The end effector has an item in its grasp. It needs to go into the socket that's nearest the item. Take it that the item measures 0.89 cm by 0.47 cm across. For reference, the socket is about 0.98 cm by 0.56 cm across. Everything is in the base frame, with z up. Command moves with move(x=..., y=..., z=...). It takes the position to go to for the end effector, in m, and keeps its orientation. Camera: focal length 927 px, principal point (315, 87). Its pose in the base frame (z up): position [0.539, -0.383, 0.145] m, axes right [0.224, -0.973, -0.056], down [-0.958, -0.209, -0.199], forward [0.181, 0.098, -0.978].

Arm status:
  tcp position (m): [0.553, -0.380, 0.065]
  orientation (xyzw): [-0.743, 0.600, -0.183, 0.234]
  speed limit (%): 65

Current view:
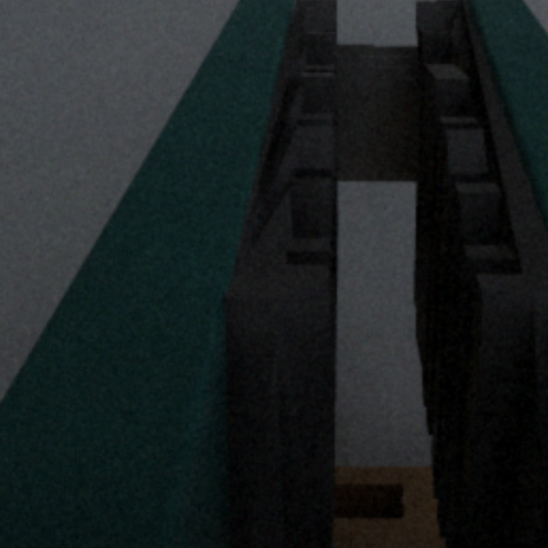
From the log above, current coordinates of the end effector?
[0.553, -0.380, 0.065]
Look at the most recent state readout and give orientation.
[-0.743, 0.600, -0.183, 0.234]
